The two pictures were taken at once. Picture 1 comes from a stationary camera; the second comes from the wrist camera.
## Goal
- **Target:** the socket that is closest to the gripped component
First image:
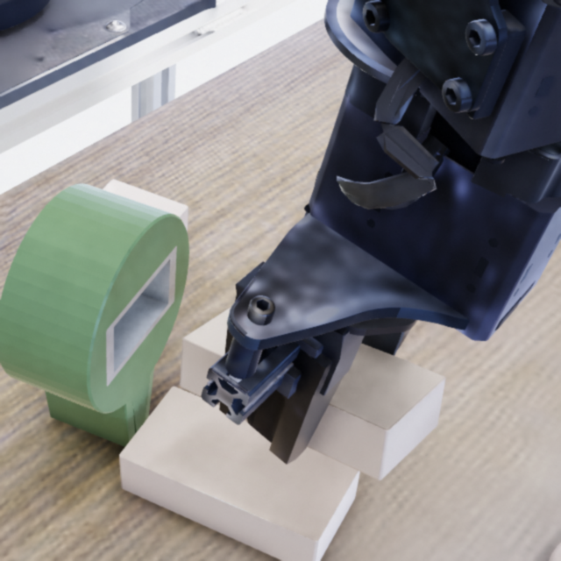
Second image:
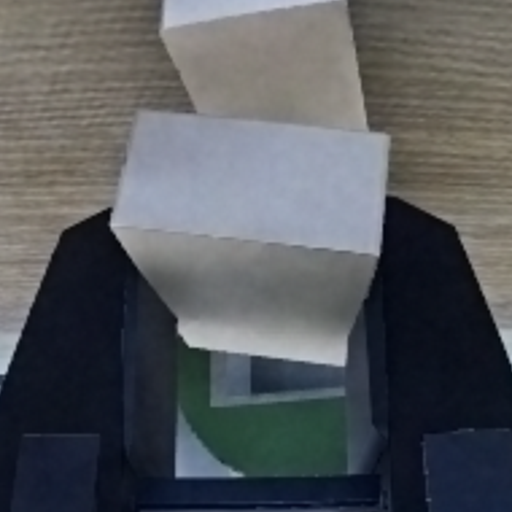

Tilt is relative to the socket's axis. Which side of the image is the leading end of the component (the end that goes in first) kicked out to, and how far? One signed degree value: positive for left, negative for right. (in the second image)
11°
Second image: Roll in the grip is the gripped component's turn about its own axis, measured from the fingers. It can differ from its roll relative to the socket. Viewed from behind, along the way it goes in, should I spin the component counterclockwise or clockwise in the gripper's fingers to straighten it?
counterclockwise
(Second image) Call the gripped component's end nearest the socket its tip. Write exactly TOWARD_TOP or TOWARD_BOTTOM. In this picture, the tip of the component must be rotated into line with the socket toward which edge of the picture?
TOWARD_BOTTOM
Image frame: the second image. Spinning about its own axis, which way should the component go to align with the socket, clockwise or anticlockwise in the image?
It should go anticlockwise.
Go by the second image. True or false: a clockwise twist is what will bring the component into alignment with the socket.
False
